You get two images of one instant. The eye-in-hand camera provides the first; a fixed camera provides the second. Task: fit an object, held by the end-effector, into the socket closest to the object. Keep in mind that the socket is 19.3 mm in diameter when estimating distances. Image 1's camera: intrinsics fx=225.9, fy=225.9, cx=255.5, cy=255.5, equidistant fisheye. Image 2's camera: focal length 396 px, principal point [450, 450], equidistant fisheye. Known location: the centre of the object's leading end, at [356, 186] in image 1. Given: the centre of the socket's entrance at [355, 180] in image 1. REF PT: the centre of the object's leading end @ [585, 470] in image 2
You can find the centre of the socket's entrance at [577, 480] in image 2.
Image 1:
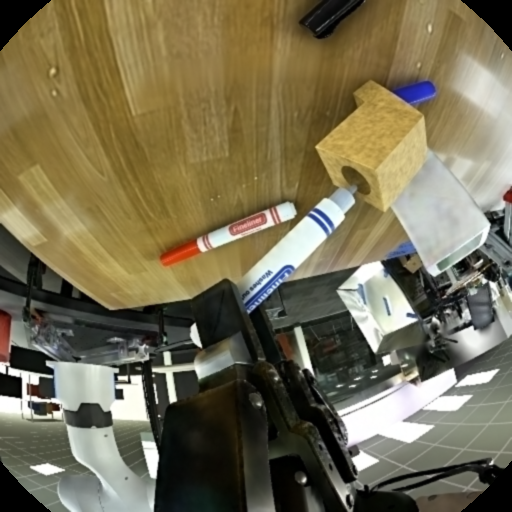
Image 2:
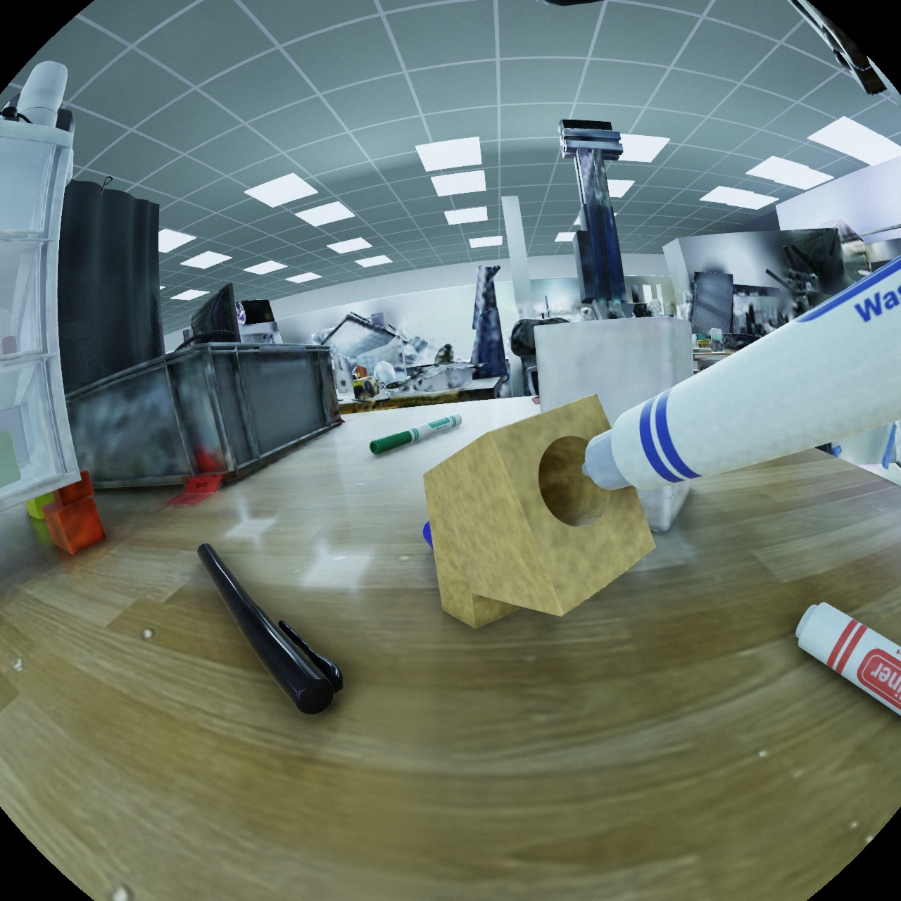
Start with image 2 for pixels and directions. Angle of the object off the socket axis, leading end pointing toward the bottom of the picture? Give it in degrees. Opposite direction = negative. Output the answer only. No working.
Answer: 1
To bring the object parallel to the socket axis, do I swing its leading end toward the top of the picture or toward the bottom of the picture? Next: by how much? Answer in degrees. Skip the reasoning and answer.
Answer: 1 deg up
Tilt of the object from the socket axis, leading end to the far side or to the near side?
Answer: Far side
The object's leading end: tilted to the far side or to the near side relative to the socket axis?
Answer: Far side
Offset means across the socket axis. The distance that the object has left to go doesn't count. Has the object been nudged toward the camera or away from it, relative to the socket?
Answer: Away from it
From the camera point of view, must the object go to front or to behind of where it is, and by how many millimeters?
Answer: To front, 1.1 mm
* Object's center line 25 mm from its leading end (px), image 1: [324, 218]
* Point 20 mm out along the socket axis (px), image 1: [330, 206]
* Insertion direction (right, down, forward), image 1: [0.70, -0.71, -0.10]
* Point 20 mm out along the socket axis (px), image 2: [645, 461]
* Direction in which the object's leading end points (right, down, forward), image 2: [-0.26, 0.24, 0.94]
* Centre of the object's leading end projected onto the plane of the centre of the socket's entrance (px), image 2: [579, 471]
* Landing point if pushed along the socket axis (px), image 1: [358, 183]
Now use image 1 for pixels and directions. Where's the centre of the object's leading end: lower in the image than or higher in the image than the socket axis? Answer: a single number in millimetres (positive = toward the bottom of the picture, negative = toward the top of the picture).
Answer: 2.0
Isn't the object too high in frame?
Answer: No
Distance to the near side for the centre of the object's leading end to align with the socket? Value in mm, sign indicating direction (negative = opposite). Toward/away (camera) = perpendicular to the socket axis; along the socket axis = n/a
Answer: 0.1
